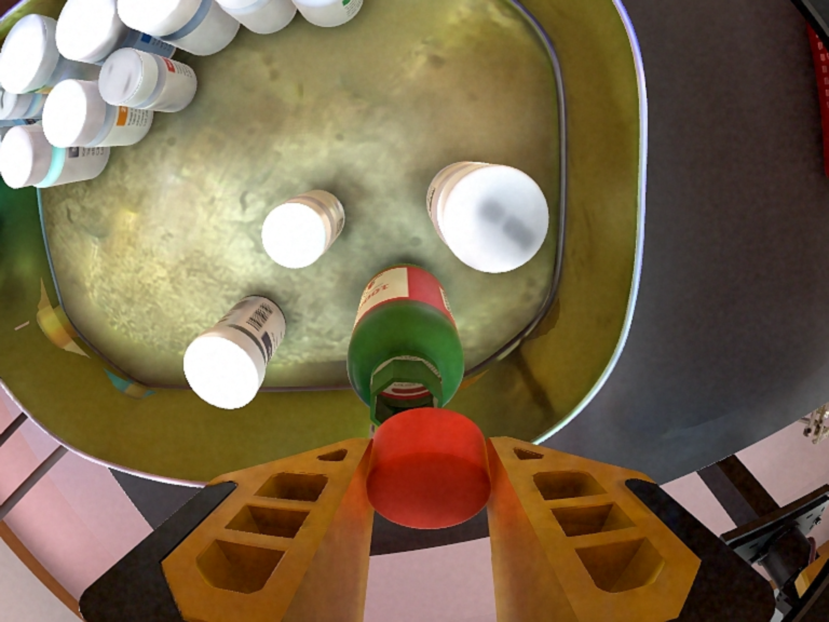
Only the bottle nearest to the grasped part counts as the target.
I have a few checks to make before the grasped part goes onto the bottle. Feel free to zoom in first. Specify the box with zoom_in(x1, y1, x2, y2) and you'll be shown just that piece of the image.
zoom_in(260, 300, 500, 540)
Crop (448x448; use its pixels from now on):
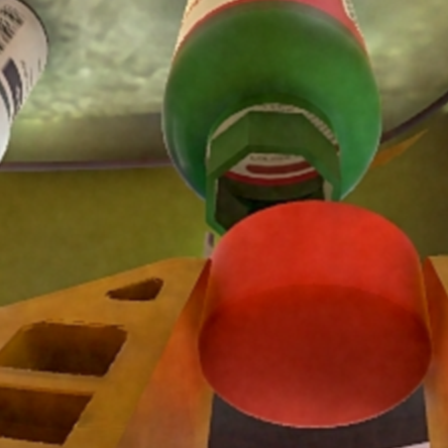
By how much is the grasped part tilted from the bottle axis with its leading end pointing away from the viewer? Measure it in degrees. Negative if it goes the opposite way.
-5
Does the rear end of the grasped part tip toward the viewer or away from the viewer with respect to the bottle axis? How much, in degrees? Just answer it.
5° away
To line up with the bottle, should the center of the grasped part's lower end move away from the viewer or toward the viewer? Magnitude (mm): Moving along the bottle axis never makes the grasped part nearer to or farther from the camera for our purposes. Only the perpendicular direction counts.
2.9 mm away
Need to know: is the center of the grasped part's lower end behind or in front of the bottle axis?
in front
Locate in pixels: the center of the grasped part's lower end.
(314, 279)
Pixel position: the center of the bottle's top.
(271, 204)
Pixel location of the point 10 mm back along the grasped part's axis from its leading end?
(314, 337)
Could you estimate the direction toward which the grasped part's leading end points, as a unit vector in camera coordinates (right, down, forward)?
[0.03, -0.44, 0.90]
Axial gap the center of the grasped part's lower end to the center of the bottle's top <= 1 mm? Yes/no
no
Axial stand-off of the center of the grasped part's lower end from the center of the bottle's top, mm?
21.8 mm
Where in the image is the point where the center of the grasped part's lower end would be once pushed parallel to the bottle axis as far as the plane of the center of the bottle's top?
(306, 186)
